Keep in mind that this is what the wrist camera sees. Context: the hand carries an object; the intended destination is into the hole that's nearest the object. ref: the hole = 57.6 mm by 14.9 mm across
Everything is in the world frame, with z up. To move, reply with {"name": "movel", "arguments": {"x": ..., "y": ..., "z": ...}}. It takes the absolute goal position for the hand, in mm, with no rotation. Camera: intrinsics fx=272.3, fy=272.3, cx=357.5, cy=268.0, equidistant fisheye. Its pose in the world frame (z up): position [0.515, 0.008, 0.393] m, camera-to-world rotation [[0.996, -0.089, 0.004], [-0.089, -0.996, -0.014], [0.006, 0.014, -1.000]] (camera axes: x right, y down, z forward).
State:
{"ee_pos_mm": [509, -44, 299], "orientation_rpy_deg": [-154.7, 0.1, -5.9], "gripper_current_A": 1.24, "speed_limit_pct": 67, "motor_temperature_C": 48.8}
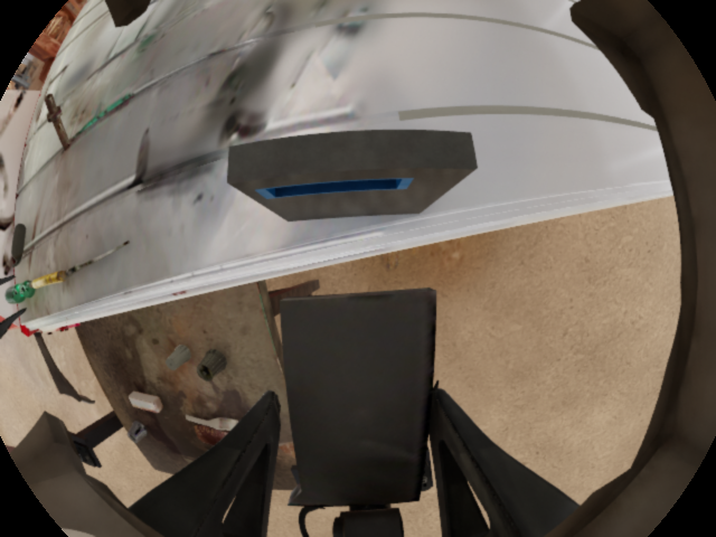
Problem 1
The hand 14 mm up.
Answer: {"name": "movel", "arguments": {"x": 509, "y": -44, "z": 313}}
